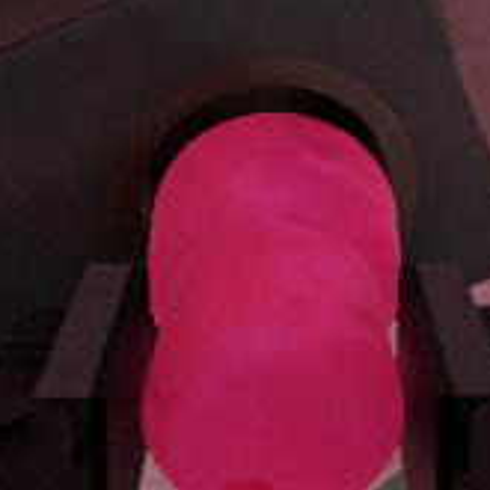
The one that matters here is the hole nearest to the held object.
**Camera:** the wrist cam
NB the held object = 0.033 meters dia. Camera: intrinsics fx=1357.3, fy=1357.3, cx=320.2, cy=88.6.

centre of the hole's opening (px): (267, 198)
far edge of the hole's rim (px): (290, 301)
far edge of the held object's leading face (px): (296, 313)
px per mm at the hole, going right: 7.0
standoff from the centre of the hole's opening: 7.8 mm
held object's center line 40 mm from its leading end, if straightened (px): (315, 395)
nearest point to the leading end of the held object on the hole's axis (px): (273, 226)
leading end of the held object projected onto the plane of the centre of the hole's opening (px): (269, 187)
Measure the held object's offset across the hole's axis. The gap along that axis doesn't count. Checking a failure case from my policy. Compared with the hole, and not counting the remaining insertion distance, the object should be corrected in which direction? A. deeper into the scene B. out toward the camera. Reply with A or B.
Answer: A
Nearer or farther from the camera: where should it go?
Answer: farther
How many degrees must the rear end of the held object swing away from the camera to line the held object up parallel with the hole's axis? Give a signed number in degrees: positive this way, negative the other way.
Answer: 1
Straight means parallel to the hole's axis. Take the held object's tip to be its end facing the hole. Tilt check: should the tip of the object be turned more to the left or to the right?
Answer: left
